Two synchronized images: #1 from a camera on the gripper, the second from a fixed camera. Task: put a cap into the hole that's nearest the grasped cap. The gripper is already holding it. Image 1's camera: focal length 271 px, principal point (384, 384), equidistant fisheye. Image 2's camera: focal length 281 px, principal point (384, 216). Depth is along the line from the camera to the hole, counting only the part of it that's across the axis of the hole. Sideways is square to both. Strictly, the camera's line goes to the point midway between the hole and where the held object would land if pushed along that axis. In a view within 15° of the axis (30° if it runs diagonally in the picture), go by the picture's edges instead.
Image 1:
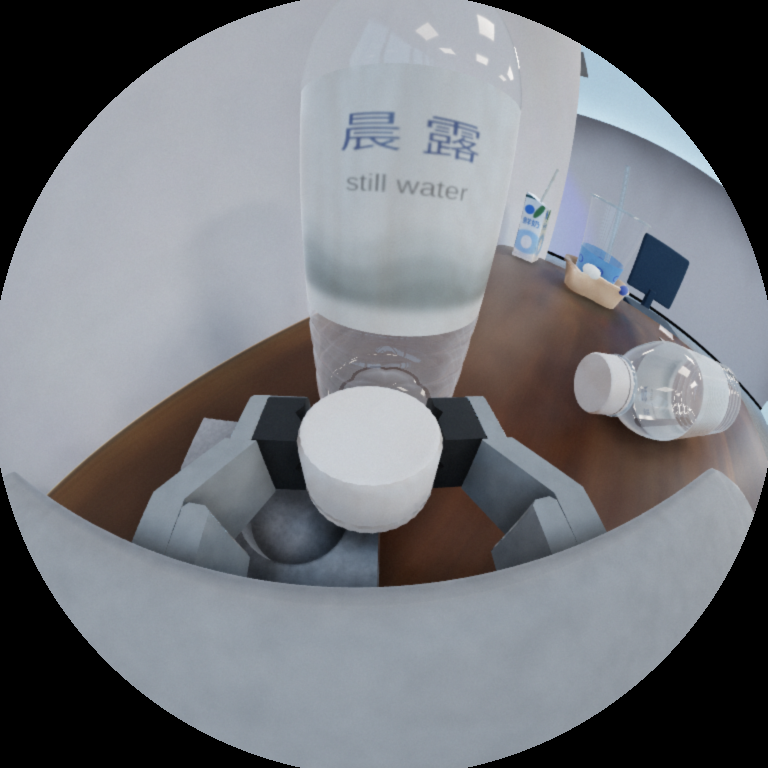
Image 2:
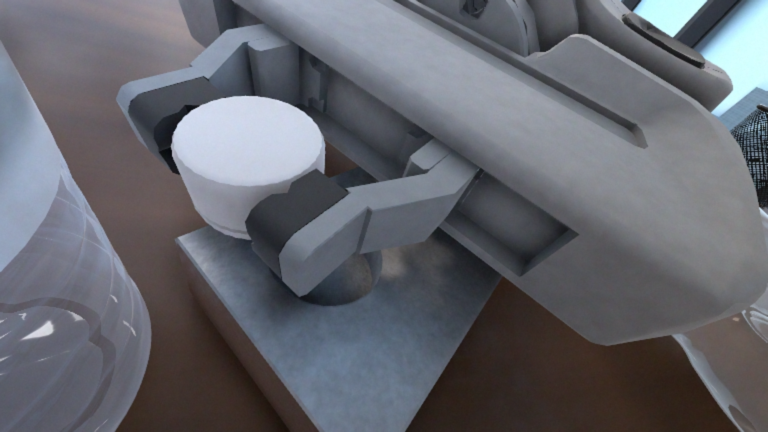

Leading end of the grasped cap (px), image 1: (369, 477)
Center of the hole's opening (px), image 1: (291, 507)
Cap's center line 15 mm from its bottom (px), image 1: (369, 436)
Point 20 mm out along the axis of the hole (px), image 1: (270, 475)
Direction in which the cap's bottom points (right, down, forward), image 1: [-0.05, 0.82, 0.57]
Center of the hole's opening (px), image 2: (328, 251)
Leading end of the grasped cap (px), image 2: (262, 190)
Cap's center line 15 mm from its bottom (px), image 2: (255, 146)
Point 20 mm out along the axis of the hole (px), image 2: (344, 202)
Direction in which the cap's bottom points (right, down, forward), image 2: [-0.22, 0.58, 0.78]
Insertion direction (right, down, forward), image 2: [-0.32, 0.66, 0.67]
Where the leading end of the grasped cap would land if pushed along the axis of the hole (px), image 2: (261, 213)
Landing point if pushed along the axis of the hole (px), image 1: (368, 492)

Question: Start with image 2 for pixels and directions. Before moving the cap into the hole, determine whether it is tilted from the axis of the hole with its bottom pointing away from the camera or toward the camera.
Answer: Away

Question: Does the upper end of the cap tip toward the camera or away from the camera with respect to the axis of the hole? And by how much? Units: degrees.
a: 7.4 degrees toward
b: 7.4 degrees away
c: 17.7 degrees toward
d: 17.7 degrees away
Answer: a

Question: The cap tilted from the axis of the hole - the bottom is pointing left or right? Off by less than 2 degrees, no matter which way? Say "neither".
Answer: Right

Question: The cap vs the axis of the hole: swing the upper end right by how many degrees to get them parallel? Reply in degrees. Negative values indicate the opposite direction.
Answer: 6.4

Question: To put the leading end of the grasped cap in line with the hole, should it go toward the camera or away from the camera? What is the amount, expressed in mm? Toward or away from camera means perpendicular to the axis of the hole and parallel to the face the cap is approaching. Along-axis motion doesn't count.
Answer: Toward, 10.3 mm

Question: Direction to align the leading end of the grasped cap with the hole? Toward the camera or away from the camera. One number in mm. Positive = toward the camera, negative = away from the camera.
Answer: 10.3

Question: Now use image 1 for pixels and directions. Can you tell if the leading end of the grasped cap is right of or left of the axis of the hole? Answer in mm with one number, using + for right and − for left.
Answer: 22.1
